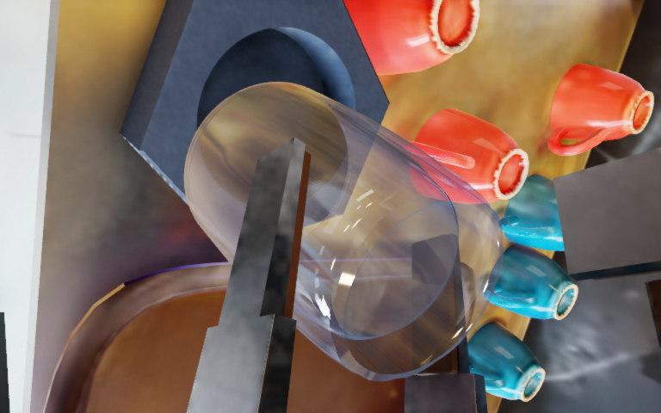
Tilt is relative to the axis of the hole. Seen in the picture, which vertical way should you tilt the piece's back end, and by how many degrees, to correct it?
Up, 3.9°
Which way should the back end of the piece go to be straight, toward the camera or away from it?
Away from the camera, by 4.9°.
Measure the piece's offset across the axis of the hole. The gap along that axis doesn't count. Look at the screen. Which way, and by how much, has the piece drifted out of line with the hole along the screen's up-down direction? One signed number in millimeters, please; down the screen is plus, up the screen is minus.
+21.7 mm
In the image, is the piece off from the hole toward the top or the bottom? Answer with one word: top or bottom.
bottom
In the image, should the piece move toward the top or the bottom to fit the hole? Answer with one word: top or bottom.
top
